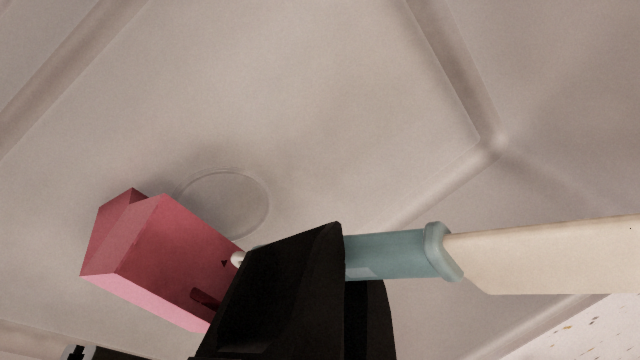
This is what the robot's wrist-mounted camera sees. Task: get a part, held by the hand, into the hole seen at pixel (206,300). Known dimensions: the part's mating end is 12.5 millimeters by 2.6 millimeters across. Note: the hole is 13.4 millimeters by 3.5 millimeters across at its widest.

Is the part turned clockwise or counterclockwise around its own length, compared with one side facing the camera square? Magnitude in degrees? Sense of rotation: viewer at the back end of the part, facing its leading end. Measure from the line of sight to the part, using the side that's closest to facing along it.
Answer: clockwise, 31°
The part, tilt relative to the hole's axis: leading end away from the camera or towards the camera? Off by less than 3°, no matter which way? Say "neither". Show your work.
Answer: Leading end at x=237, y=264
50 mm back along its center line: x=364, y=255
If it were straight, that would be at x=365, y=253
The difference has a component of 1.0 px towards the camera
At about 2.12 px/mm, that's 1.0 / 2.12 = 0.5 mm
Its back end leans asin(0.5 / 50) = 1° that way, so its leading end points away from the camera
So: neither
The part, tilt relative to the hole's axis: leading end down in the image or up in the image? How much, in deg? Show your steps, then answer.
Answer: Leading end at x=237, y=264
50 mm back along its center line: x=364, y=255
If it were straight, that would be at x=365, y=253
The difference has a component of 2.4 px down in the image
At about 4.08 px/mm, that's 2.4 / 4.08 = 0.6 mm
Its back end leans asin(0.6 / 50) = 1° that way, so its leading end points up in the image
So: up, 1°
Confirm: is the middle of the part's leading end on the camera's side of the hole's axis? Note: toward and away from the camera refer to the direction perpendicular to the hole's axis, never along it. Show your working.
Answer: Leading end at x=237, y=264, hole at x=206, y=300
Gap along the axis ≈ 4.2 mm
Pushed straight in, it lands at x=229, y=264
Its miss has a component of 21.2 px away from the camera
Scale that way ≈ 2.56 px/mm
Offset = 21.2 / 2.56 = 8.3 mm
So: no
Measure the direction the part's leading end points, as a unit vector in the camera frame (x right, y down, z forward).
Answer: [-0.78, 0.18, 0.60]
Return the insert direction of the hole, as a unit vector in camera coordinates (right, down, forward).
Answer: [-0.78, 0.19, 0.59]
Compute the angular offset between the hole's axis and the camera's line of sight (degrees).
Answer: 35°
